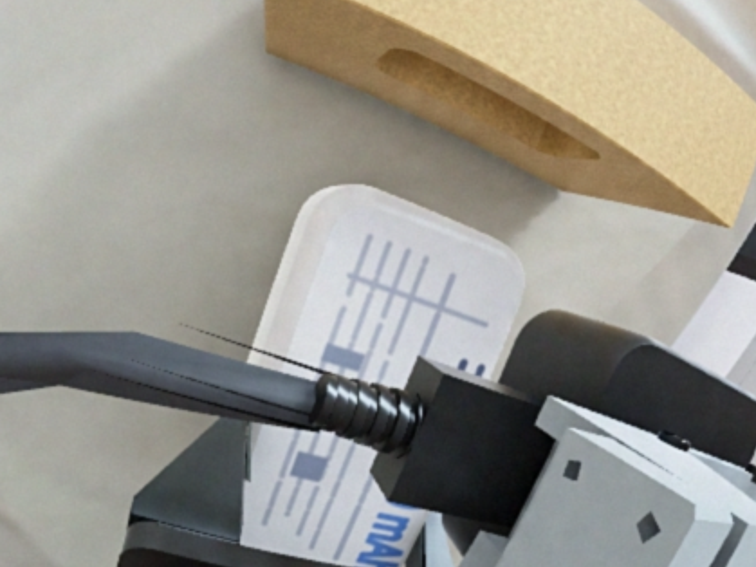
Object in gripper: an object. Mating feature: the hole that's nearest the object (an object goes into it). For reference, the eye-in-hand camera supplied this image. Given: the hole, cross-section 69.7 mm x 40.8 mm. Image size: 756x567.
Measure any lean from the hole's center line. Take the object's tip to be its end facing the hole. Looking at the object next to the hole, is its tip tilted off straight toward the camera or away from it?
Its tip is tilted off away from the camera.
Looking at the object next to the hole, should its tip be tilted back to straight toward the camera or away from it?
Its tip should be tilted back toward the camera.
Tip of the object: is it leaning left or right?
Left.
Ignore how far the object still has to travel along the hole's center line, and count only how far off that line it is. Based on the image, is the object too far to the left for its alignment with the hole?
Yes
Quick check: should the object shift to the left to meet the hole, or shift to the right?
It should shift to the right.
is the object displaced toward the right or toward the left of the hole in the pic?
toward the left
